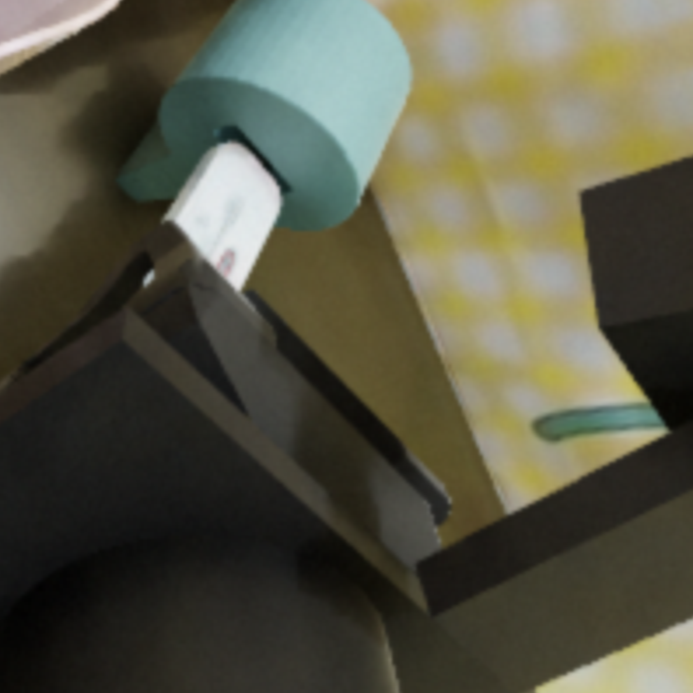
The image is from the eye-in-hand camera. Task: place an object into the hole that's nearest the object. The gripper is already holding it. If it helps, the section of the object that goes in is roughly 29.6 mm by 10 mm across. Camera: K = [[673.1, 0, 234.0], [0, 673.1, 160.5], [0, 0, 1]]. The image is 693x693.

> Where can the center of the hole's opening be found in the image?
[253, 161]
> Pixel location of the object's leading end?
[251, 166]
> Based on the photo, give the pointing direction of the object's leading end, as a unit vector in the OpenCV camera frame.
[0.40, -0.69, 0.60]
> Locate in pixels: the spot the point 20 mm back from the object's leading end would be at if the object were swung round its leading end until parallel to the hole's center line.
[222, 213]
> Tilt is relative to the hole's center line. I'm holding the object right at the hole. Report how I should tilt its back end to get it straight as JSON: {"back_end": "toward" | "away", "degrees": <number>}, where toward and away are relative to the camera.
{"back_end": "away", "degrees": 5.0}
